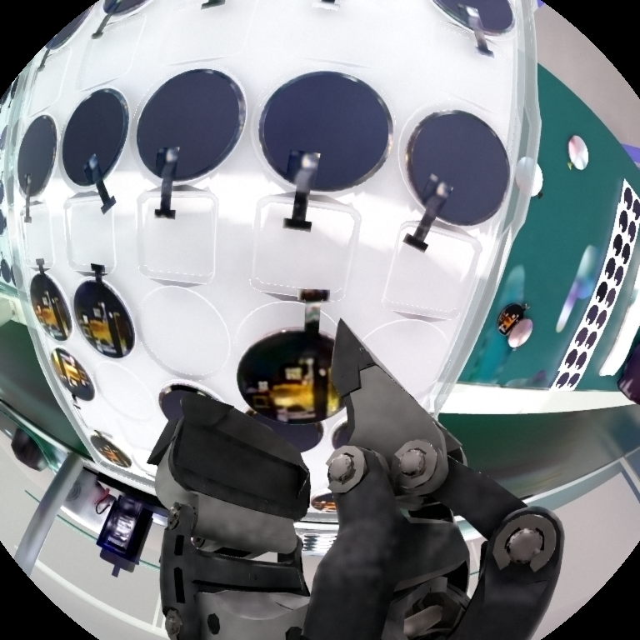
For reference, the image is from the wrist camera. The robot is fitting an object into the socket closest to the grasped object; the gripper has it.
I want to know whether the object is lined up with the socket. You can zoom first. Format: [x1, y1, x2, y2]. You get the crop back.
[160, 220, 390, 450]
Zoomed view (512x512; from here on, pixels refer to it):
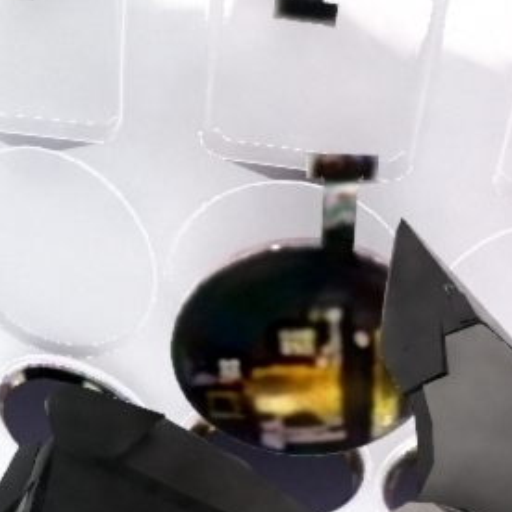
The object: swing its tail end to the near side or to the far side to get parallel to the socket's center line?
Far side
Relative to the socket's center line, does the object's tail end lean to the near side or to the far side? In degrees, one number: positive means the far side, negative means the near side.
-1.5
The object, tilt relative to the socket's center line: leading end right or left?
Left
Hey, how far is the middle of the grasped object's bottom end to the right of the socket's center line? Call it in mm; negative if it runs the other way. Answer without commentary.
+4.7
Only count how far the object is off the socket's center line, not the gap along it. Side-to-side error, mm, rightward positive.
4.7 mm
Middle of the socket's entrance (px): (287, 301)
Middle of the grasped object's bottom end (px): (306, 354)
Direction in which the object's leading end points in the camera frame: [-0.07, -0.44, 0.89]
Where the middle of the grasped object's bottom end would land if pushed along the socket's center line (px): (312, 301)
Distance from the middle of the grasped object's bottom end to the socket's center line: 4.7 mm
